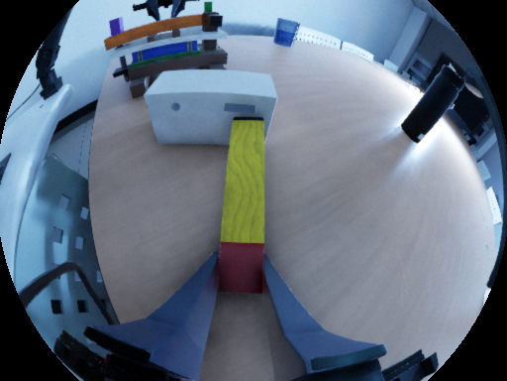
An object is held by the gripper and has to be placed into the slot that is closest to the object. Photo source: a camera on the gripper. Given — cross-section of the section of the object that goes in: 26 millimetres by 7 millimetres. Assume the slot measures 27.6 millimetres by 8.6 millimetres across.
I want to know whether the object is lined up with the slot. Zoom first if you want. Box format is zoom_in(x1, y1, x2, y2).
zoom_in(170, 70, 320, 220)
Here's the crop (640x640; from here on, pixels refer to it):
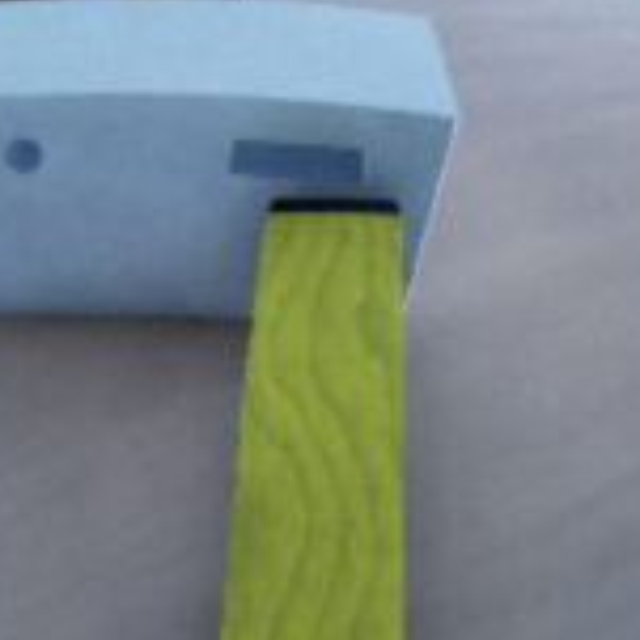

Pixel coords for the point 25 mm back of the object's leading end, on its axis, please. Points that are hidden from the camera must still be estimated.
[329, 301]

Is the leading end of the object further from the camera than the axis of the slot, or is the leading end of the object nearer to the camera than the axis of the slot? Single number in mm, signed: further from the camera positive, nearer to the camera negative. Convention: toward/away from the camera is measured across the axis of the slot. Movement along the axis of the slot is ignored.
6.0

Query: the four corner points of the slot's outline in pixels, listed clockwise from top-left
[229, 139], [372, 150], [365, 185], [228, 174]

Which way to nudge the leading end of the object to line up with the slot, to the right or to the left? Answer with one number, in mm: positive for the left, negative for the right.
6.9

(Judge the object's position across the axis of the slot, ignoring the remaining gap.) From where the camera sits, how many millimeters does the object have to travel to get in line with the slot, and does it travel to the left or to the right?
6.9 mm, to the left

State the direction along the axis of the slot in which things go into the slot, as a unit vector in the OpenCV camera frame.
[-0.04, -0.87, 0.50]

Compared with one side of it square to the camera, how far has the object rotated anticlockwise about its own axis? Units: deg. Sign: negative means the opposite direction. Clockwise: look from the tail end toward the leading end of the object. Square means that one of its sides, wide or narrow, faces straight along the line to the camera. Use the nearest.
3

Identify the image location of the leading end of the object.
[335, 199]

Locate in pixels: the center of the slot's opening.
[299, 161]

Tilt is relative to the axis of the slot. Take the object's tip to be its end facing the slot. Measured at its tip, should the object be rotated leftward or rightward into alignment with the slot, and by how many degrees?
Leftward, 4°

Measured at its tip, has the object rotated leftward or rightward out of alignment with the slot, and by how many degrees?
Rightward, 4°

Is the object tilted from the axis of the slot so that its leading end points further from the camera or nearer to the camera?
Nearer

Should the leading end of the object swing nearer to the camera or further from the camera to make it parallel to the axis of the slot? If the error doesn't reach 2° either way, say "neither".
Further

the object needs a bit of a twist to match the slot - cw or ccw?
cw

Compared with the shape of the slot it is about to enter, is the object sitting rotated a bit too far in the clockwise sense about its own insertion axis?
No

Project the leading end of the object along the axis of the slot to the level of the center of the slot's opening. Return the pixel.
[334, 185]

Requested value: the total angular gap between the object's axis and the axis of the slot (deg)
12
